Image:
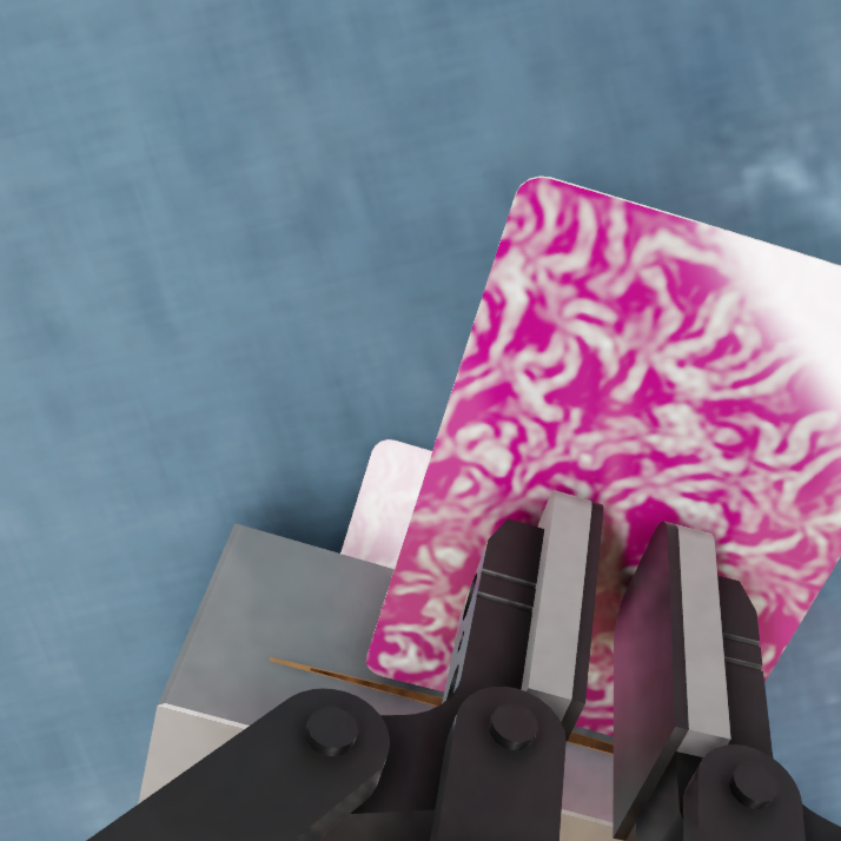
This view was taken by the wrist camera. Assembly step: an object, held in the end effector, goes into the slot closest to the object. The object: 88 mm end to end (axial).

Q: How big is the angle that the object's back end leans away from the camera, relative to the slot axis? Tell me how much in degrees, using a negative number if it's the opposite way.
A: -1
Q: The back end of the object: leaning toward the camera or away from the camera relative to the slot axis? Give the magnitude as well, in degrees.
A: toward, 1°
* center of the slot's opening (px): (493, 715)
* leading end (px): (541, 717)
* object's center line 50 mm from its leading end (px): (650, 482)
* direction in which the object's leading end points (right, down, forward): [-0.30, 0.73, 0.61]
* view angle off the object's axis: 42°
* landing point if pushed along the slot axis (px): (536, 727)
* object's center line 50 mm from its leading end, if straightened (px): (653, 481)
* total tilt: 1°
